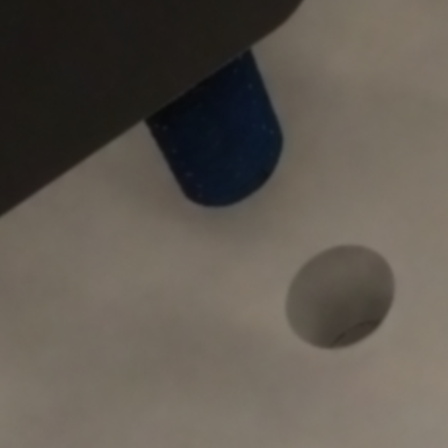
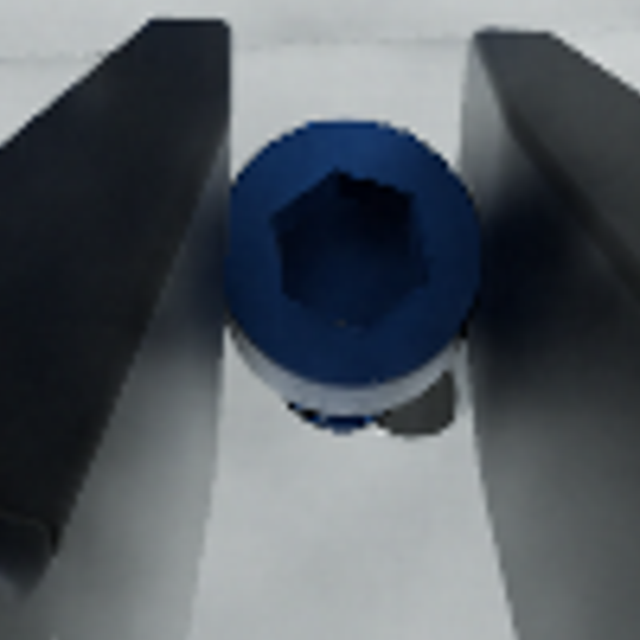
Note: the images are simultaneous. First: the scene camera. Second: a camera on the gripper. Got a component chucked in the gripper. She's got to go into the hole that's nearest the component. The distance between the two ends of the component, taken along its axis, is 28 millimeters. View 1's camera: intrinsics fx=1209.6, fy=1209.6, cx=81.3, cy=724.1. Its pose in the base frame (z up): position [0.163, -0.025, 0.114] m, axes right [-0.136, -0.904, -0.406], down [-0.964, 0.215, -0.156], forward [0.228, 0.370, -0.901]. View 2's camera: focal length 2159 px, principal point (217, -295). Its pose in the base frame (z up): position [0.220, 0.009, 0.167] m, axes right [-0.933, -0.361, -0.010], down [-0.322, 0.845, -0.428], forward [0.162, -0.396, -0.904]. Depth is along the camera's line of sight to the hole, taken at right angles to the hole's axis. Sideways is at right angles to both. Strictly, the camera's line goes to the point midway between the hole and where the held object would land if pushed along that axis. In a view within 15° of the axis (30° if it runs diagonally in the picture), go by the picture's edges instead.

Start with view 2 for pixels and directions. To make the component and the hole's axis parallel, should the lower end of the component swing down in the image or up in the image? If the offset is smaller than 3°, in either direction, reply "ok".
ok
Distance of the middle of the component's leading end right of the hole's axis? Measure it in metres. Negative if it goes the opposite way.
-0.005
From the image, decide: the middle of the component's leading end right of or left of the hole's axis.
left
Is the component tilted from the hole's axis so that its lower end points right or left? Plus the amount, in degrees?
1° right
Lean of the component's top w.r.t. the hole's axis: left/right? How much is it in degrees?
1° left
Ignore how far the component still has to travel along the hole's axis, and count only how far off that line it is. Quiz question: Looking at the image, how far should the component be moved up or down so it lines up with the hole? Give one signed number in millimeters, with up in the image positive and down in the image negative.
+2 mm
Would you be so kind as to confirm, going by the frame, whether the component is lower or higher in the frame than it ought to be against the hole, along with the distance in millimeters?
Lower, 2 mm
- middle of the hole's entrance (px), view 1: (338, 295)
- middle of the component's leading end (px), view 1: (229, 156)
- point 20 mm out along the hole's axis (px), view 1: (275, 156)
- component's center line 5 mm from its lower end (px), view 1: (209, 112)
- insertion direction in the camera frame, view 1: [0.41, 0.16, 0.90]
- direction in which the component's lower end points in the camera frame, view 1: [0.39, 0.19, 0.90]
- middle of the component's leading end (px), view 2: (339, 360)
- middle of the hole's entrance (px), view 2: (408, 366)
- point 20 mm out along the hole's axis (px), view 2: (433, 313)
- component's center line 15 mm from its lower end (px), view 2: (343, 306)
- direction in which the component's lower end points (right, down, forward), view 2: [0.03, 0.46, 0.89]
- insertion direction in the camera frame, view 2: [0.01, 0.43, 0.90]
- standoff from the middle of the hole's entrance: 0.016 m
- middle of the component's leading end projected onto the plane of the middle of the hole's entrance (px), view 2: (328, 398)
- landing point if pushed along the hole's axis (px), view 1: (286, 267)
